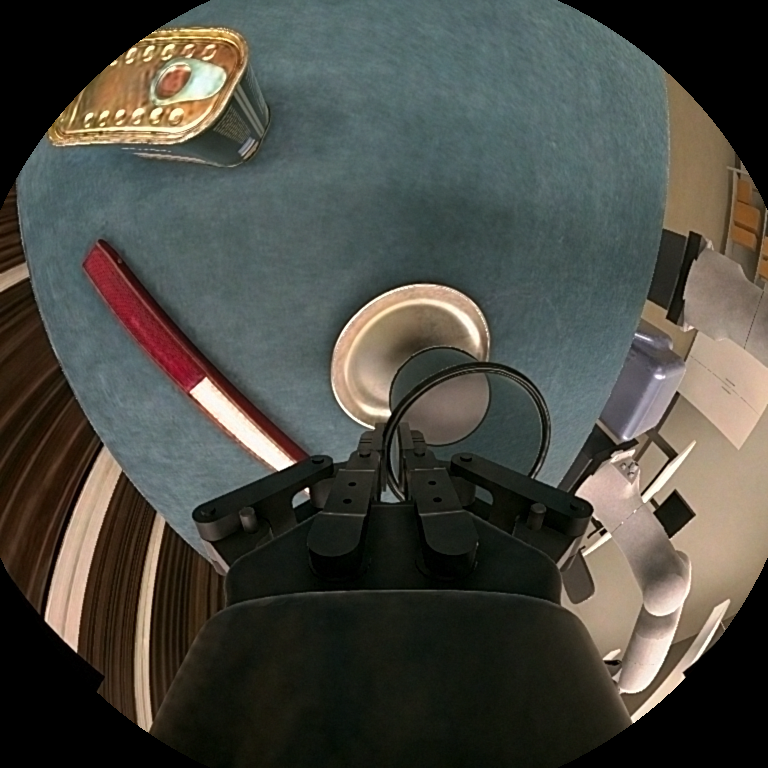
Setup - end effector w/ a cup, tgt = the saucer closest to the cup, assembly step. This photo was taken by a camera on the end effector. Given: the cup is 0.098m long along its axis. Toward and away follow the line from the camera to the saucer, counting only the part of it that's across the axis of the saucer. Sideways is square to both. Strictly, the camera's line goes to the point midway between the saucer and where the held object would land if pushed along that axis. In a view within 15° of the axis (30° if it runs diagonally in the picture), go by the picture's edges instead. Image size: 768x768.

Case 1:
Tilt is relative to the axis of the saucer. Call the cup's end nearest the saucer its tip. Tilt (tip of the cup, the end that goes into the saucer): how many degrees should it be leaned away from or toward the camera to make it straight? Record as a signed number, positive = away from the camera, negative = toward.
-25°
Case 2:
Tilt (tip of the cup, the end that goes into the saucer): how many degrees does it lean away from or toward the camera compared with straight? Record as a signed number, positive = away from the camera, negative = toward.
25°
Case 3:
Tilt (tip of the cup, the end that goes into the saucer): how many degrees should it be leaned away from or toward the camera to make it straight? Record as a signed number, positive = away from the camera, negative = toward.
-25°
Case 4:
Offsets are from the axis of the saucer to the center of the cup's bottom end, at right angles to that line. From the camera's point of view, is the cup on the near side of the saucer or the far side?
The far side.
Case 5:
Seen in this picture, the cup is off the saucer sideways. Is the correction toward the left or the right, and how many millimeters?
Toward the left, 2 mm
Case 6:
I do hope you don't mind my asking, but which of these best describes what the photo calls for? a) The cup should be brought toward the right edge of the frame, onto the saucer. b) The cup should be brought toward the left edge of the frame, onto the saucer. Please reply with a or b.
b
